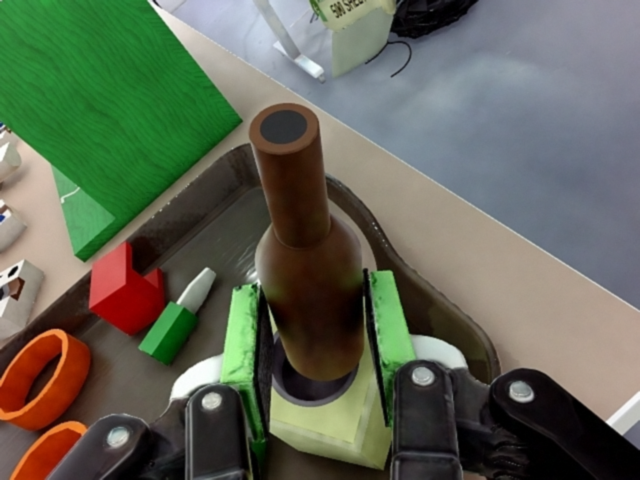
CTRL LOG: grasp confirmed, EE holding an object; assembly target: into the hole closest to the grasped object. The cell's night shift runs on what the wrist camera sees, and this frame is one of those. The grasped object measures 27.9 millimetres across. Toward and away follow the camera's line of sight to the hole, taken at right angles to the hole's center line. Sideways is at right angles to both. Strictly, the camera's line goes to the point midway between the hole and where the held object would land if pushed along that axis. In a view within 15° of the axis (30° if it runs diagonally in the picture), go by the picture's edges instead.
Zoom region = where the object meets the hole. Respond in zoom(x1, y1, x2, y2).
zoom(120, 80, 460, 420)
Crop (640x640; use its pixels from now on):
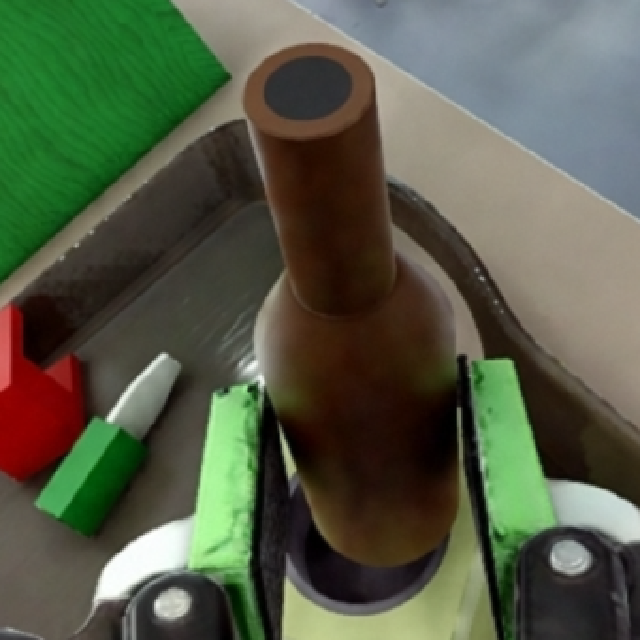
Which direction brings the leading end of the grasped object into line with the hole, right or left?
left
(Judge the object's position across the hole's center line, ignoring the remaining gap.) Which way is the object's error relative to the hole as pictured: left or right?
Right
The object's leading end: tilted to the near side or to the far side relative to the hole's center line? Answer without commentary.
near side
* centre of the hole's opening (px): [361, 523]
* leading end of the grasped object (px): [385, 493]
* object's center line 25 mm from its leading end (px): [374, 434]
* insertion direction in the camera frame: [0.14, 0.46, 0.88]
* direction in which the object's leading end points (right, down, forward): [0.08, 0.55, 0.83]
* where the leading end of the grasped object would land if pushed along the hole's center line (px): [394, 512]
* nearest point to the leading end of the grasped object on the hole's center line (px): [350, 504]
